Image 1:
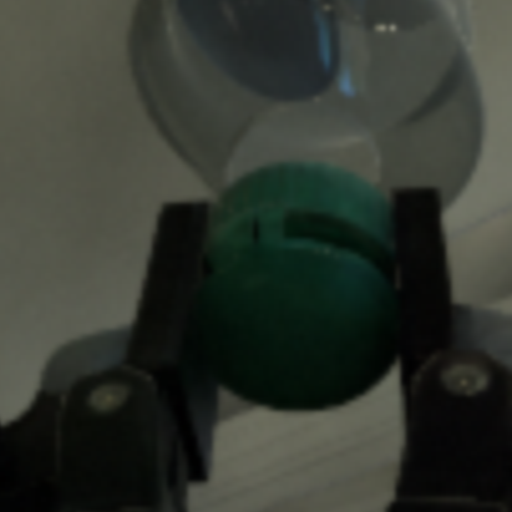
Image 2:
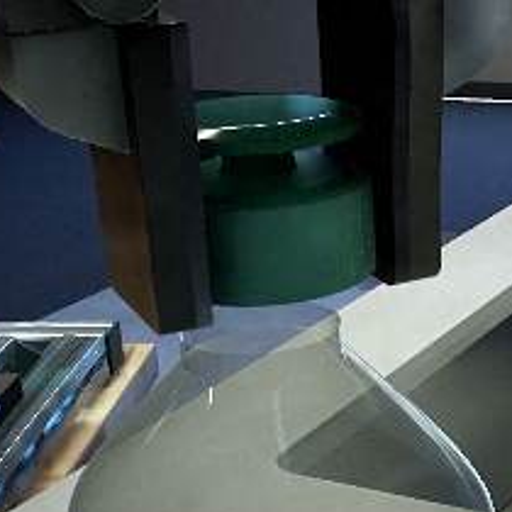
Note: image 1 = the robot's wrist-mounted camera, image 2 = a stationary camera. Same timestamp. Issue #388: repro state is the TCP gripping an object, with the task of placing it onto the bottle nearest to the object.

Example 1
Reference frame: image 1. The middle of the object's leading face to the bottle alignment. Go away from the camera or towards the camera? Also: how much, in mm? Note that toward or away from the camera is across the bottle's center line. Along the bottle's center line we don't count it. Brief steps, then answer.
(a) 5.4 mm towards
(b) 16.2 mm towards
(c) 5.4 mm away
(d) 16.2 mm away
Image 1: leading end at (302, 247), bottle at (304, 167)
Image 2: leading end at (267, 271), bottle at (262, 353)
Let g be the gap along the axis, d the offset away from image 1's camera, and s the offset to the right in image 1
s ≈ 0.5 mm
In image 1 it looks 11.6 mm out along the axis: 0.5 g + 0.87 d = 11.6
In image 2 it looks 11.1 mm out along the axis: 0.94 g - 0.34 d + 0.08 s = 11.1
Solving: g = 13.7 mm, d = 5.4 mm
Answer: a
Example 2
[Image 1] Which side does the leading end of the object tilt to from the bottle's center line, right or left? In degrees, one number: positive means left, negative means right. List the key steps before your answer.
Leading end at (302, 247)
20 mm back along its center line: (297, 332)
If it were straight, that would be at (297, 330)
The difference has a component of 0.1 px left
At about 7.52 px/mm, that's 0.1 / 7.52 = 0.0 mm
Its back end leans asin(0.0 / 20) = 0° that way
Answer: 0
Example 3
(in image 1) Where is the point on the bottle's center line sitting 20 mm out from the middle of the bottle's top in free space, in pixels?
(299, 239)
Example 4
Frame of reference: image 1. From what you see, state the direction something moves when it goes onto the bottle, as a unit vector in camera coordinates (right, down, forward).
[0.06, -0.54, 0.84]
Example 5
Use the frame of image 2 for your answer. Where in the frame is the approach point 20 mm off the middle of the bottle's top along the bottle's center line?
(249, 217)
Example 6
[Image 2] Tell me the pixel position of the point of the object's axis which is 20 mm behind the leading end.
(254, 122)
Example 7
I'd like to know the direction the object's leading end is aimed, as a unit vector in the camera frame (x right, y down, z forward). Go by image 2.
[0.05, 0.89, 0.45]
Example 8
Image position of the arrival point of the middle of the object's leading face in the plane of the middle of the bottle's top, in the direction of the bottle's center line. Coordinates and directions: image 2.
(275, 365)
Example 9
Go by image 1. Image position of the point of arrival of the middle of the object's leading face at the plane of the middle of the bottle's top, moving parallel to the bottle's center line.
(305, 198)
